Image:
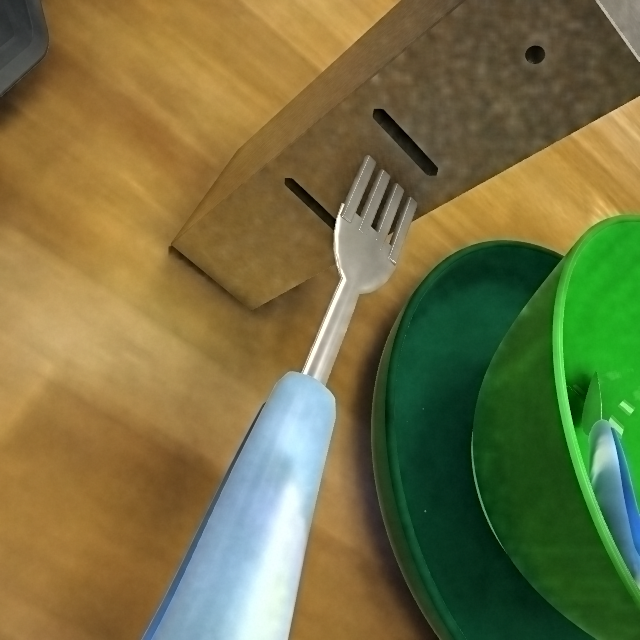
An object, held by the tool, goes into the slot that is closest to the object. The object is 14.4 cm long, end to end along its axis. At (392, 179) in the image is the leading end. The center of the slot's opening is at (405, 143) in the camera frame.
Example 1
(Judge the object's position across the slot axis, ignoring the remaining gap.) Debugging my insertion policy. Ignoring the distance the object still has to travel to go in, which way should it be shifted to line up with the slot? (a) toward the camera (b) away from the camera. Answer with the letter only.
a

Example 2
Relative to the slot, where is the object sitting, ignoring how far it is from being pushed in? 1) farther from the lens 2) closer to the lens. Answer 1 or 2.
1

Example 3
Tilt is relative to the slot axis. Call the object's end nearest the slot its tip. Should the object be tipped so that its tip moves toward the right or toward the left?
Its tip should move toward the right.

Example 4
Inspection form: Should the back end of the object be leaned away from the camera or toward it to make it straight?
The back end should be leaned 4° toward the camera.

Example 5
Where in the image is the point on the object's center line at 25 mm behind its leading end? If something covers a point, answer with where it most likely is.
(360, 260)

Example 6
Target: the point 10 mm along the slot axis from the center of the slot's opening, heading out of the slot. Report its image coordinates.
(393, 170)

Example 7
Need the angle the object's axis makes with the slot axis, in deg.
5
